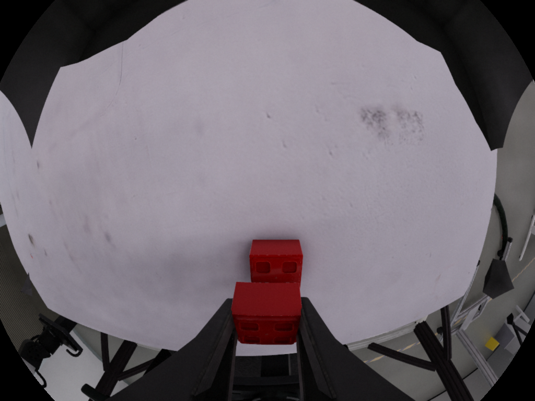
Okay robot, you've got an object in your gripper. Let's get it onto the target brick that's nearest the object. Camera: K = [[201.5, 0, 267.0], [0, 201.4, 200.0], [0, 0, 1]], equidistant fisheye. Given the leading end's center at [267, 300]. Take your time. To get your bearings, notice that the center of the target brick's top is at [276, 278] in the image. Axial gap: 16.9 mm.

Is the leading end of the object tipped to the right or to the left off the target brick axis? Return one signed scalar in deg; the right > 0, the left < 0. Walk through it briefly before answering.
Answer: Leading end at [267, 300]
20 mm back along its center line: [266, 332]
If it were straight, that would be at [266, 329]
The difference has a component of 0.0 px to the right
At about 2.14 px/mm, that's 0.0 / 2.14 = 0.0 mm
Its tail end leans asin(0.0 / 20) = 0° that way
So: 0

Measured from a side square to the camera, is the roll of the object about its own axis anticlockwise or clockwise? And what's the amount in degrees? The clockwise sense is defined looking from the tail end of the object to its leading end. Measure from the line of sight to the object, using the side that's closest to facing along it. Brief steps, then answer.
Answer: Across its leading end, its midline runs from [239, 299] to [296, 300]
Square to the camera, that would run from [239, 298] to [296, 300]
So it's rolled about 2° anticlockwise
So: 2° anticlockwise

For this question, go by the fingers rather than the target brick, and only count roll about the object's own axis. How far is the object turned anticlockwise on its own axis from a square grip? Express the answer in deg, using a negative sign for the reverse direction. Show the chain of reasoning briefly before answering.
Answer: Across its leading end, its midline runs from [239, 299] to [296, 300]
Square in the fingers, that would run from [239, 299] to [296, 300]
So it's rolled about 0°
So: 0

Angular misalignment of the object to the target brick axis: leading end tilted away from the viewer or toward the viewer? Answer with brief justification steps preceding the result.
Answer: Leading end at [267, 300]
20 mm back along its center line: [266, 332]
If it were straight, that would be at [266, 329]
The difference has a component of 4.2 px away from the viewer
At about 1.19 px/mm, that's 4.2 / 1.19 = 3.5 mm
Its tail end leans asin(3.5 / 20) = 10° that way, so its leading end points toward the viewer
So: Toward

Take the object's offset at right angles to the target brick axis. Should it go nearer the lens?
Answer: Yes

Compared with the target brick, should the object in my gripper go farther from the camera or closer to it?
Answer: It should go closer to the camera.
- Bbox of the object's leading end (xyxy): [235, 281, 299, 314]
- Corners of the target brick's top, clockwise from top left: [251, 258], [301, 258], [298, 294], [253, 294]
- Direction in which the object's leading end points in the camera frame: [0.03, -0.45, 0.89]
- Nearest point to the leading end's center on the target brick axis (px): [276, 297]
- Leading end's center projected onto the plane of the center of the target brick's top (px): [268, 281]
